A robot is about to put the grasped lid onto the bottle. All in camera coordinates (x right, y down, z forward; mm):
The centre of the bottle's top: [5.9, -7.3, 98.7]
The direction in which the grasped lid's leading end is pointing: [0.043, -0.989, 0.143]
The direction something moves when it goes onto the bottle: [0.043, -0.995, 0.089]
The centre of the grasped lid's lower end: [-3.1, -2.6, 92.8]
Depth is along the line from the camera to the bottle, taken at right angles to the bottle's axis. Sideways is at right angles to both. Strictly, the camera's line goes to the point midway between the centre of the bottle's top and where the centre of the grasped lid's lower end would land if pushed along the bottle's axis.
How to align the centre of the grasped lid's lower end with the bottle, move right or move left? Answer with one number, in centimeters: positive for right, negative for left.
0.9
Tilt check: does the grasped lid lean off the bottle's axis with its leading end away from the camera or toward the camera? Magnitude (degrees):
away, 3 degrees
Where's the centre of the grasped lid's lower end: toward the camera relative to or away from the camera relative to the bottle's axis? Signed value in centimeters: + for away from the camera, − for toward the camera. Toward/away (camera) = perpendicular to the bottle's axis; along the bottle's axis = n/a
-0.6
